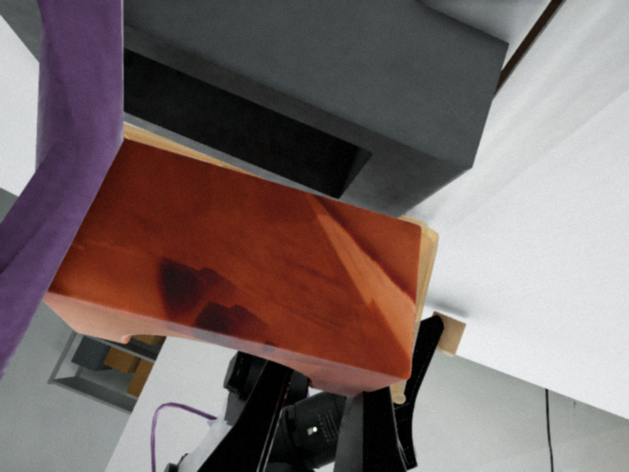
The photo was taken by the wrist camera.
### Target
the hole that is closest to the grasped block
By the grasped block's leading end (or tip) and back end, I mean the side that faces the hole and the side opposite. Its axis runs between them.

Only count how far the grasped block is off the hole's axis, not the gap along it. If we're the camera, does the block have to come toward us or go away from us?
toward us
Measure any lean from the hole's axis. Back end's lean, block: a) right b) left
a
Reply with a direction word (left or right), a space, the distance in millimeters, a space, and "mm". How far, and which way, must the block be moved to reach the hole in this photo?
left 15.7 mm
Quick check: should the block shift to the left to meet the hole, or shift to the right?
It should shift to the left.
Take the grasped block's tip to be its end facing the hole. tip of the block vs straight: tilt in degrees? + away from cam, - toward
+16°
